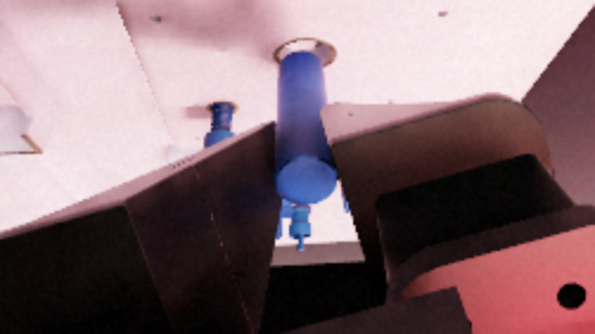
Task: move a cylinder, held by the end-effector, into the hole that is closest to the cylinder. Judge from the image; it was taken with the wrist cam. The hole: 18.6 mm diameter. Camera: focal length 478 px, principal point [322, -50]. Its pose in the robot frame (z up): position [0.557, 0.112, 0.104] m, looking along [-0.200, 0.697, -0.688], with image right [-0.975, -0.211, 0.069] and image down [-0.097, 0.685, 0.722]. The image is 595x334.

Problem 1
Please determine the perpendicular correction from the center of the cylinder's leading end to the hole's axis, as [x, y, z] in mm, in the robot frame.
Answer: [-1.6, -0.7, 0.0]
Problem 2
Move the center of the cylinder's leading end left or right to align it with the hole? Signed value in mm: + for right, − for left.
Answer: 1.7
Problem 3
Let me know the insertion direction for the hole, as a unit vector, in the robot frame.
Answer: [0.00, 0.00, -1.00]
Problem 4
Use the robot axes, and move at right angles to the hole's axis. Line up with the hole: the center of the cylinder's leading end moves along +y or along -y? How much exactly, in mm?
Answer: 0.7 mm -y
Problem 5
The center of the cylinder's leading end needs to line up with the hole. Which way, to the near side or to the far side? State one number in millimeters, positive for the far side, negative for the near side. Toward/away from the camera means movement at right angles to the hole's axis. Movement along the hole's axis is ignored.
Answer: -0.3
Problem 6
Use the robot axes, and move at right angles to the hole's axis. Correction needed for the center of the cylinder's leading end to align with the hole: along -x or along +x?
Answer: -x
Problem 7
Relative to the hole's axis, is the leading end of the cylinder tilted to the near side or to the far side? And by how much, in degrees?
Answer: 27 degrees to the far side
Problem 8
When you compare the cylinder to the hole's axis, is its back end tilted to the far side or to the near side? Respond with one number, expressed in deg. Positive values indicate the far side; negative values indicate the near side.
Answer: -27
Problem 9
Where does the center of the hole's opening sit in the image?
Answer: [305, 55]
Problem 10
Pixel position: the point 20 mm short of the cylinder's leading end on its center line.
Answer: [302, 107]
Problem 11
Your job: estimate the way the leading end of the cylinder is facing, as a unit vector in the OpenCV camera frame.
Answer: [-0.07, -0.32, 0.94]
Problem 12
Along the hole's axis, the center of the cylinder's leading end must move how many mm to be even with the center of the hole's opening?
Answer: 5.4 mm
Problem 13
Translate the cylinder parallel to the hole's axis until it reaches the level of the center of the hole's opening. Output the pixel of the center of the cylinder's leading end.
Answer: [300, 56]
